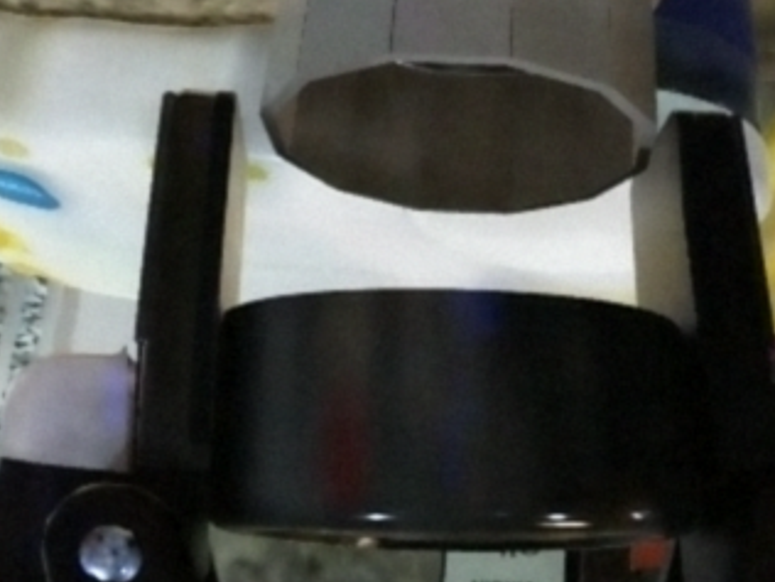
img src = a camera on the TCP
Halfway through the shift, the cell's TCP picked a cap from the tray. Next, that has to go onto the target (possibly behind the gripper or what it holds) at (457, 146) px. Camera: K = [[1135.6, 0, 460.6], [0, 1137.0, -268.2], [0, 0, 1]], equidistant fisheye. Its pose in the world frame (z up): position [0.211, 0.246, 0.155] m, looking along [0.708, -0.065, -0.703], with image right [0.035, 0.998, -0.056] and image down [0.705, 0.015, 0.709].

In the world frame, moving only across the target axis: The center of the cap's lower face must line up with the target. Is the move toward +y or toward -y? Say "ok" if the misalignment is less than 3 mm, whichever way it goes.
ok
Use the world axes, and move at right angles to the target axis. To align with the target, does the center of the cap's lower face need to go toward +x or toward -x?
-x
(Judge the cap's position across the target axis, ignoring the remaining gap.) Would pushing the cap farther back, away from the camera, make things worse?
Yes
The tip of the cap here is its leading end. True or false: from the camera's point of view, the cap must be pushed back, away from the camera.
False
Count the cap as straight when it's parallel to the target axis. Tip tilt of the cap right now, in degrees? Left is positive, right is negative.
+5°
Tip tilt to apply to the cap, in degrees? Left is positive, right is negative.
-5°
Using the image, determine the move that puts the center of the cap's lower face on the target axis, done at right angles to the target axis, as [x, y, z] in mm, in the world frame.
[-6.9, 0.3, 0.0]
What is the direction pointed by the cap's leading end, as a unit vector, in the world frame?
[-0.03, -0.08, -1.00]
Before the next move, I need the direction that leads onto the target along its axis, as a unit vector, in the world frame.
[0.00, 0.00, -1.00]
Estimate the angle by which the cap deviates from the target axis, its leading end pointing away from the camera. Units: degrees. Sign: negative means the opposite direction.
-1
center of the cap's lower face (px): [446, 335]
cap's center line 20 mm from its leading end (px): [450, 534]
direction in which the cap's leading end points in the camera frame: [-0.02, -0.73, 0.68]
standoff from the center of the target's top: 17.7 mm
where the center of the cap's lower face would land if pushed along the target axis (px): [456, 172]
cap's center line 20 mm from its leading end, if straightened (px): [432, 533]
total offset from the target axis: 6.9 mm
